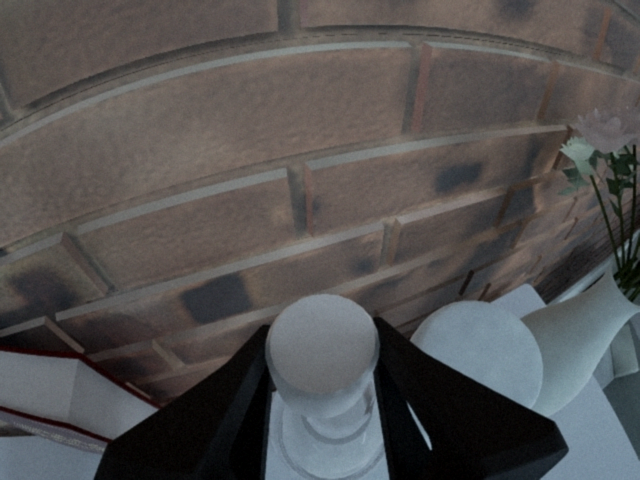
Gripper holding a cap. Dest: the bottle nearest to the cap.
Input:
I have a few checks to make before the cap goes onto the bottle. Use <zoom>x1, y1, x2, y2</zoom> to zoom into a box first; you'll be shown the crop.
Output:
<zoom>240, 270, 450, 480</zoom>
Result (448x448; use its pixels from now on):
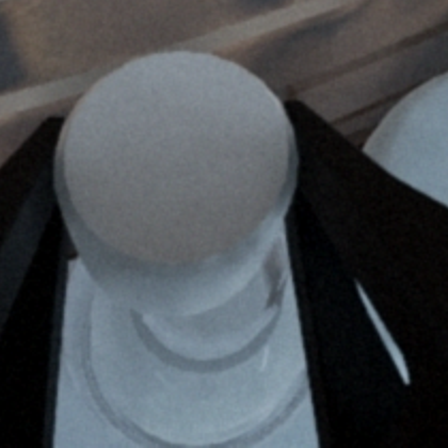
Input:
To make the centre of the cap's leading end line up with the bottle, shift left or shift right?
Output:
right
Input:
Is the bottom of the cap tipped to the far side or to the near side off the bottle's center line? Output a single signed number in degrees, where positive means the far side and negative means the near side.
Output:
0.5
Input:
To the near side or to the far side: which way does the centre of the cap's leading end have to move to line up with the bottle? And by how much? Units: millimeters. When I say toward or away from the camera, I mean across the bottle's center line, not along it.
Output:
near side, 4.3 mm
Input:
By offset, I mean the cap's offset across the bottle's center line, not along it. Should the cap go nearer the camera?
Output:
Yes
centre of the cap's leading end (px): (174, 216)
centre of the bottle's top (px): (210, 268)
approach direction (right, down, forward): [0.01, 0.68, 0.74]
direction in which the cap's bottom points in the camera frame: [0.00, 0.67, 0.74]
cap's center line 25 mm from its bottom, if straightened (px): (172, 162)
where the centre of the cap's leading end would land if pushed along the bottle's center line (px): (175, 247)
